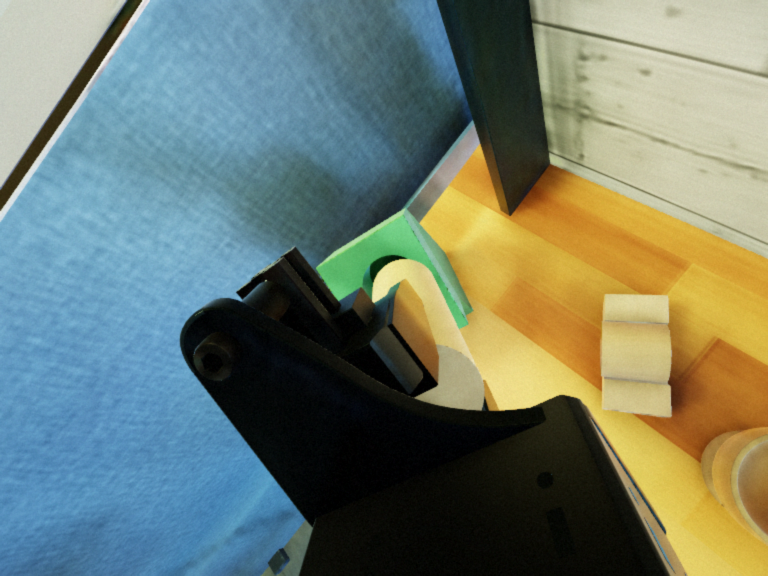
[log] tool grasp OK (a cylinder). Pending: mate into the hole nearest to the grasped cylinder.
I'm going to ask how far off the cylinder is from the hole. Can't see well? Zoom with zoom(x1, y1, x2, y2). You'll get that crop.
zoom(330, 200, 490, 360)
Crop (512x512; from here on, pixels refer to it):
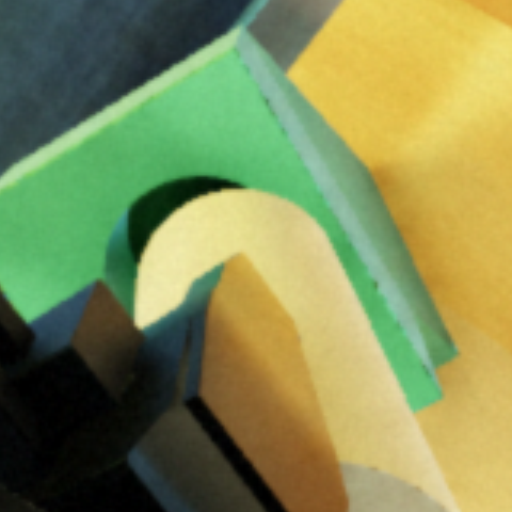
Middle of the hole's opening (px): [201, 273]
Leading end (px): [238, 288]
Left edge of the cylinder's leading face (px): [136, 289]
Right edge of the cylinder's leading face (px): [340, 288]
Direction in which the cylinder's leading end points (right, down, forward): [-0.01, -0.29, 0.96]
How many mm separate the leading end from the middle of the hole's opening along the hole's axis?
Unclear when looking along the axis: about 0 to 19 mm. A look from the side would help.
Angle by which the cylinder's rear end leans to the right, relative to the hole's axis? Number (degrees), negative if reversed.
4.9
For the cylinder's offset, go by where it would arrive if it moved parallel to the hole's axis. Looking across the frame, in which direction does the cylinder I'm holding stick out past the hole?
To the right.
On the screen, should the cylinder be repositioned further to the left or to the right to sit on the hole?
It should be repositioned further to the left.
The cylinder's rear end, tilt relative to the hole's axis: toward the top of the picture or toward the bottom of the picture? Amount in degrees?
Down, 2.2°
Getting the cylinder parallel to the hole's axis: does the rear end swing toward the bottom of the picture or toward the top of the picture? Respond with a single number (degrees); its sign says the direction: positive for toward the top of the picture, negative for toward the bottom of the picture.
2.2
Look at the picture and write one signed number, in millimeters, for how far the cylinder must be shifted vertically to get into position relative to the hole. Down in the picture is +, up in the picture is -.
+0.9 mm
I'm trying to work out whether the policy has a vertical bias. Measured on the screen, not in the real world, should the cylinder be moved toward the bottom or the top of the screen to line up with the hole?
Bottom
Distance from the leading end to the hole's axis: 6.0 mm
